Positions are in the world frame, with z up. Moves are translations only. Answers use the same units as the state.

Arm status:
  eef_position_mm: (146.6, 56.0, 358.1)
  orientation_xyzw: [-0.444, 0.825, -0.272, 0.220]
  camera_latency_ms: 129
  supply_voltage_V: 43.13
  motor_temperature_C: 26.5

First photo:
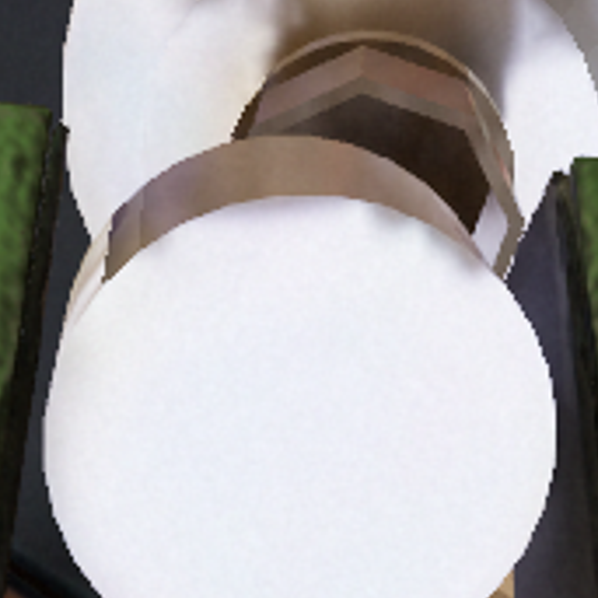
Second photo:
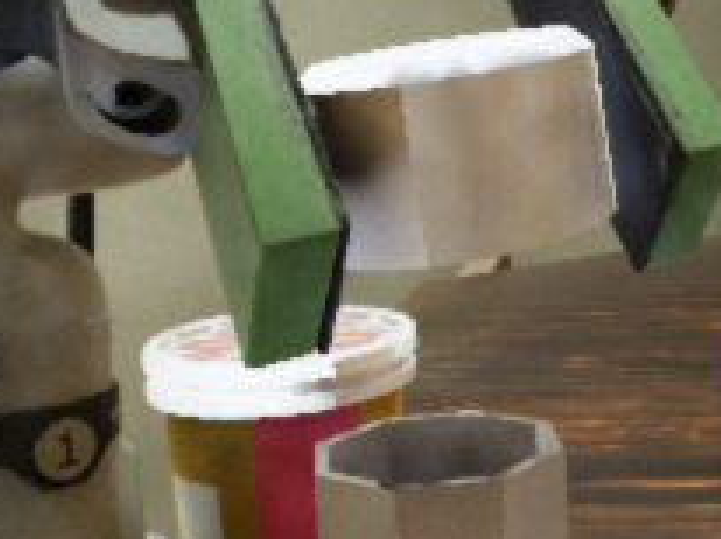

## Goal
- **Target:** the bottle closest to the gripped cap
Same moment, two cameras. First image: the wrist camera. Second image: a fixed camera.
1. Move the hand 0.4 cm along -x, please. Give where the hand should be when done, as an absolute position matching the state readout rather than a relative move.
(142.6, 56.0, 358.1)
